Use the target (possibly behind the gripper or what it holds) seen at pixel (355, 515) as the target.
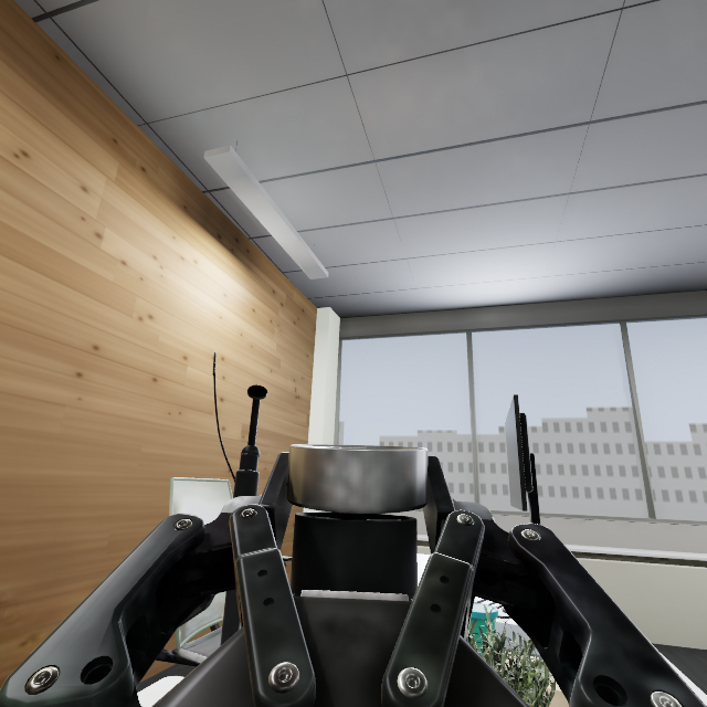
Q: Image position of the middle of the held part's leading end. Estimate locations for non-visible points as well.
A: (357, 502)
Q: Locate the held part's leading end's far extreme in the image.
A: (357, 493)
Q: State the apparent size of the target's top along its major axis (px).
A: 122 px
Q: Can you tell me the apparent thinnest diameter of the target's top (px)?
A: 8 px
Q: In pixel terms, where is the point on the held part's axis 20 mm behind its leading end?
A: (358, 451)
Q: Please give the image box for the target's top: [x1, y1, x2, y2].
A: [295, 511, 417, 520]
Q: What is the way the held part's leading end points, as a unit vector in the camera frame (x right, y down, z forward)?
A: [-0.03, 0.98, -0.19]
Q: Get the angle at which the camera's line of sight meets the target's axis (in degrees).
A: 87 degrees
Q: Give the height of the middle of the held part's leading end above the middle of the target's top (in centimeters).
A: 0.5 cm
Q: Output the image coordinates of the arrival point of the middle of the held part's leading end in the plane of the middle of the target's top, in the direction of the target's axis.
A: (356, 515)
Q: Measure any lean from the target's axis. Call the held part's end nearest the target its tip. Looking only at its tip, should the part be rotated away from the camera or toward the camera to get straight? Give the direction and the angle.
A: Toward the camera, 6°
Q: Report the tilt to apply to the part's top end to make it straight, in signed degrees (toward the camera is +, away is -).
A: -6°
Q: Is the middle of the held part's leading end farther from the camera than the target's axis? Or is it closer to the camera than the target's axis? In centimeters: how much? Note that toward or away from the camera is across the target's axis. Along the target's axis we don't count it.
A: Unclear from this view: somewhere between 2.1 cm closer and 0.9 cm farther. I'd look again from closer, or from another side.
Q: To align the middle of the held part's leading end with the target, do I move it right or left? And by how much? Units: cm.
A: 0.0 cm
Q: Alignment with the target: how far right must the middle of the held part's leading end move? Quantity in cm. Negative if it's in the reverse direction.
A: 0.0
